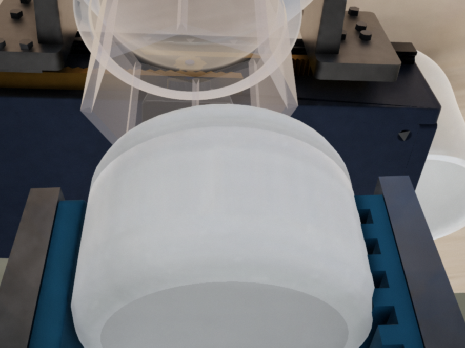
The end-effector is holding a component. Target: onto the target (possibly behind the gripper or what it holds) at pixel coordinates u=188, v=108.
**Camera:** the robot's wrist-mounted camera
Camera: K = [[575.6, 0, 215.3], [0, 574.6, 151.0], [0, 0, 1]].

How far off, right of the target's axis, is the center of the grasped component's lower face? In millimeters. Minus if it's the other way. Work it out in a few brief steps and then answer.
Leading end at (220, 184), target at (188, 108)
Gap along the axis ≈ 6.3 mm
Pushed straight on, it lands at (219, 147)
Its miss has a component of 31.6 px right
Scale that way ≈ 7.54 px/mm
Offset = 31.6 / 7.54 = 4.2 mm
Answer: 4.2
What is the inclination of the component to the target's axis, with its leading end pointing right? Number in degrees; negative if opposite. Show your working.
Leading end at (220, 184)
20 mm back along its center line: (224, 328)
If it were straight, that would be at (221, 334)
The difference has a component of 1.8 px right
At about 9.17 px/mm, that's 1.8 / 9.17 = 0.2 mm
Its tail end leans asin(0.2 / 20) = 1° that way, so its leading end points left
Answer: -1
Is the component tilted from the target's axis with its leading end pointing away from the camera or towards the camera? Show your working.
If it were straight, the component would be seen about 55° from end-on
It's seen about 51° from end-on
Its tail end leans 55 - 51 = 4° towards the camera, so its leading end points away from the camera
Answer: away
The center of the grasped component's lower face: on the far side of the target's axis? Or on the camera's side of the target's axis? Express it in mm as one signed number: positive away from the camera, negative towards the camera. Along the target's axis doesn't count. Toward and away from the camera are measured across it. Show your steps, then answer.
Leading end at (220, 184), target at (188, 108)
Gap along the axis ≈ 6.3 mm
Pushed straight on, it lands at (219, 147)
Its miss has a component of 38.1 px away from the camera
Scale that way ≈ 4.85 px/mm
Offset = 38.1 / 4.85 = 7.9 mm
Answer: 7.9
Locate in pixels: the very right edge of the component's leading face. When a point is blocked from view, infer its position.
(339, 185)
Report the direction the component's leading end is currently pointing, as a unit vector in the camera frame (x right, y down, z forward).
[-0.02, -0.74, 0.68]
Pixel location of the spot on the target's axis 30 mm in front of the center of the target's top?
(180, 342)
